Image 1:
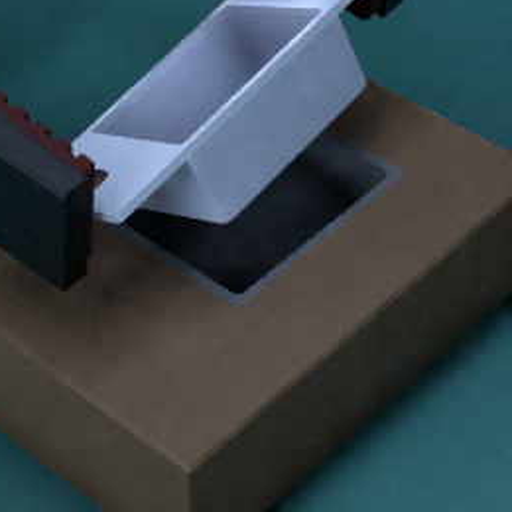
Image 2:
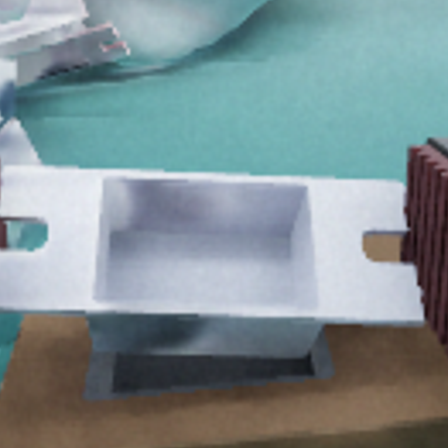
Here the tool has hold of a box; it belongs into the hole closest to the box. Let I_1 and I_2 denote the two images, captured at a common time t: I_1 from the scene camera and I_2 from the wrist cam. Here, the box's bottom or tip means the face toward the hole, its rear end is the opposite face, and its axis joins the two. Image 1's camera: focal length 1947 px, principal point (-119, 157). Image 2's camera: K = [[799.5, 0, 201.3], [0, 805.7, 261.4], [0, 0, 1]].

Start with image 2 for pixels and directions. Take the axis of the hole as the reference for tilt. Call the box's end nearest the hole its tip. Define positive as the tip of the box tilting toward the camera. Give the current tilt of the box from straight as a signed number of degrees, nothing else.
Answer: -27.9
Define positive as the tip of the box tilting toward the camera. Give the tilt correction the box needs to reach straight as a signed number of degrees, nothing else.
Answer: 27.9
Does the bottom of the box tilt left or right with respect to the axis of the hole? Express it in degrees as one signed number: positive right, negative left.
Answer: -7.5
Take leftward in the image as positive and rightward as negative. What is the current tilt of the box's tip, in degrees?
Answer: 7.5°
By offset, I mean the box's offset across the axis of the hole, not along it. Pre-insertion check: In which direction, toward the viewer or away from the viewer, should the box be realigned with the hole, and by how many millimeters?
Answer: Away from the viewer, 0.6 mm
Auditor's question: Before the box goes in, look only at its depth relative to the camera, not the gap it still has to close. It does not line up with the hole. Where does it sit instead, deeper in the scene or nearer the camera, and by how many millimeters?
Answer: Nearer the camera, 0.6 mm
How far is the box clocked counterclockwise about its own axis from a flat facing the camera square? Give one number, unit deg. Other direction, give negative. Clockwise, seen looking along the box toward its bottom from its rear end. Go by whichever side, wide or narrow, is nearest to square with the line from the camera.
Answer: 6.2
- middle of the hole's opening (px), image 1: (251, 194)
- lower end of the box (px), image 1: (249, 148)
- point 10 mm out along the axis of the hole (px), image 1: (252, 145)
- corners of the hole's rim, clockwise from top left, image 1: (111, 215), (263, 102), (391, 173), (238, 296)
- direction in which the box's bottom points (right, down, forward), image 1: [0.51, 0.77, 0.37]
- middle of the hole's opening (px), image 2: (206, 336)
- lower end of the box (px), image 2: (200, 292)
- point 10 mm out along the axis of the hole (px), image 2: (199, 284)
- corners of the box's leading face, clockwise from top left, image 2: (102, 229), (296, 236), (306, 360), (92, 354)
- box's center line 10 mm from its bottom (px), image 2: (204, 257)
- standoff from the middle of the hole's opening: 9.1 mm
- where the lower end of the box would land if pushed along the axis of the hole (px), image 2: (206, 338)
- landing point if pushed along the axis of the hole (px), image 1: (248, 192)
